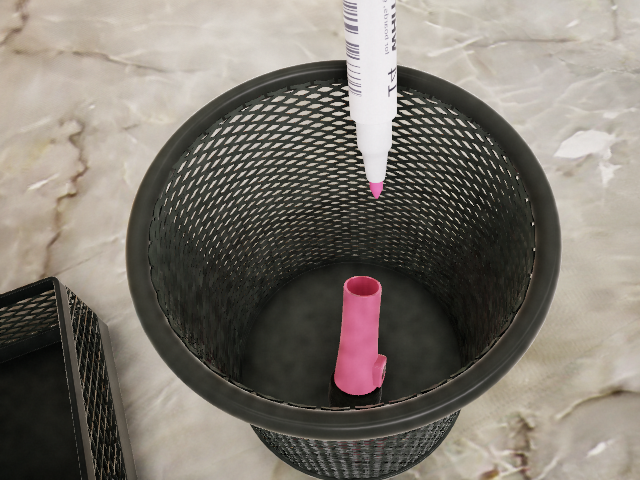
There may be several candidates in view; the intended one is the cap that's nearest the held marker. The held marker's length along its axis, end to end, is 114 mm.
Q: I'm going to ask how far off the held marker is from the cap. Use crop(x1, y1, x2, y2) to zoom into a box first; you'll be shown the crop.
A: crop(260, 90, 520, 350)
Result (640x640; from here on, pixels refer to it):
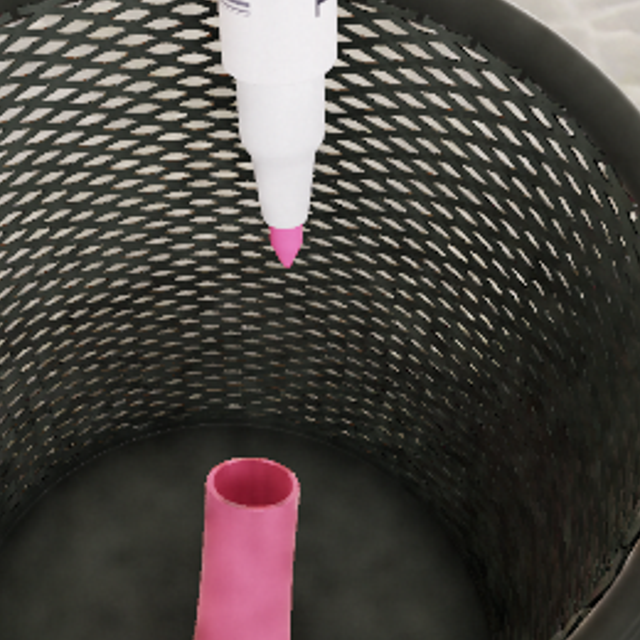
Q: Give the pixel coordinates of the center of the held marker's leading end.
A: (287, 264)
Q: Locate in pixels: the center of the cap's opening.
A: (252, 483)
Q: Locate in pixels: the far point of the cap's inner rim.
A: (254, 460)
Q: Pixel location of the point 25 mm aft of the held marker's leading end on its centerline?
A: (278, 50)
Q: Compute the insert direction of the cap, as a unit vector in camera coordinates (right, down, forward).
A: [-0.02, 0.86, 0.51]
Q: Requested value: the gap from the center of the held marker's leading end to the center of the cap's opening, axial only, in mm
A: 27.5 mm
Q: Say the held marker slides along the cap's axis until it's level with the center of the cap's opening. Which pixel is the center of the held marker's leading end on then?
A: (270, 477)
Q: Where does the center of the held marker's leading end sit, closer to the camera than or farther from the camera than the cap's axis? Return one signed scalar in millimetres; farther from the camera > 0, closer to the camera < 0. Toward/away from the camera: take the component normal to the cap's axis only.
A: 1.4
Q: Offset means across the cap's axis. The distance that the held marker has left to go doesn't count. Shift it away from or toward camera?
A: Toward
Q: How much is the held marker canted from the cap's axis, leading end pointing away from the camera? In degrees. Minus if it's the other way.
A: 11
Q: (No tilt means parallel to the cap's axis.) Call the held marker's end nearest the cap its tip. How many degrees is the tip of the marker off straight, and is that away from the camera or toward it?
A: 11°, away from the camera
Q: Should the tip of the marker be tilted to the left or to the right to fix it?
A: The tip should be tilted to the left.
